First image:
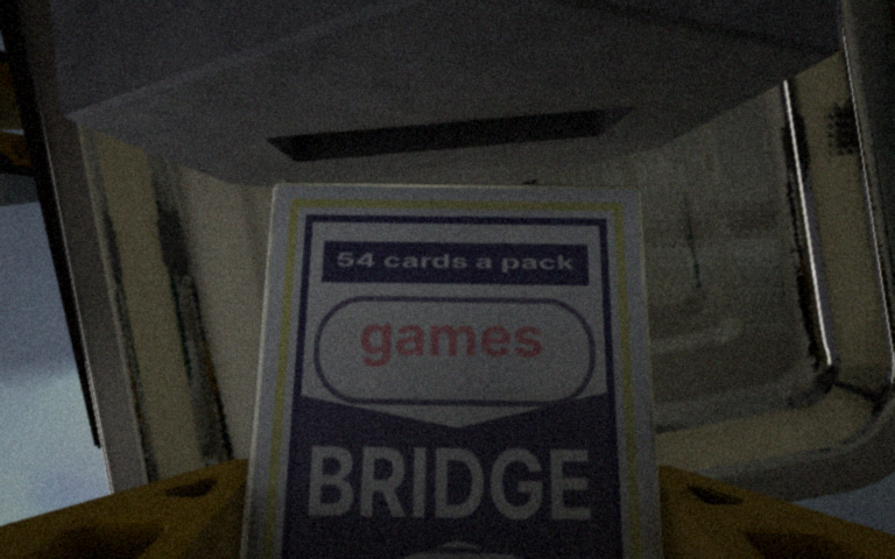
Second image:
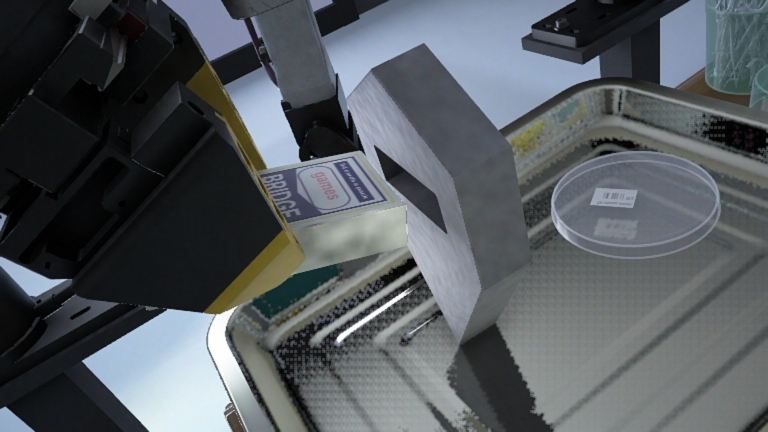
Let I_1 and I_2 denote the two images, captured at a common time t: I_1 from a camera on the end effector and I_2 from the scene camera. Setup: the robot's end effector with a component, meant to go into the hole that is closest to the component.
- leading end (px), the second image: [383, 194]
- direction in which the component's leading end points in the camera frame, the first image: [0.01, -0.97, 0.23]
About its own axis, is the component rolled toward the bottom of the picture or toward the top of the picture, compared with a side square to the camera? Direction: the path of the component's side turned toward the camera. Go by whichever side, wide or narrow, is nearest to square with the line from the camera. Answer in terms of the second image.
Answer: down
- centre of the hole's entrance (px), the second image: [408, 186]
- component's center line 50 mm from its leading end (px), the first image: [451, 528]
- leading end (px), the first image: [455, 203]
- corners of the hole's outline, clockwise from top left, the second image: [373, 143], [436, 194], [448, 235], [385, 180]
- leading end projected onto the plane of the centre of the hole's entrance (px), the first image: [449, 133]
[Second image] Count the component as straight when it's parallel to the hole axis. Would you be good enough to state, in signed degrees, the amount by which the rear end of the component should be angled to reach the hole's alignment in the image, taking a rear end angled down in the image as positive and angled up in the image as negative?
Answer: +15°
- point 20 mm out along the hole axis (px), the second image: [367, 208]
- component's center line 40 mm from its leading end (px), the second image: [290, 215]
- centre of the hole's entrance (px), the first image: [450, 136]
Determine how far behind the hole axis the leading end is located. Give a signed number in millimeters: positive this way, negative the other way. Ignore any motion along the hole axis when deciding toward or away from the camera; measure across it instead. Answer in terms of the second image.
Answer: -1.2
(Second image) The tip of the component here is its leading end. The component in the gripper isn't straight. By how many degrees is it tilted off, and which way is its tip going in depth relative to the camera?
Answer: 3°, tip away from the camera
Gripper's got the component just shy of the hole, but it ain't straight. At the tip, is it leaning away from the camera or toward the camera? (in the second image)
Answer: Away
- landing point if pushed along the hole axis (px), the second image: [406, 181]
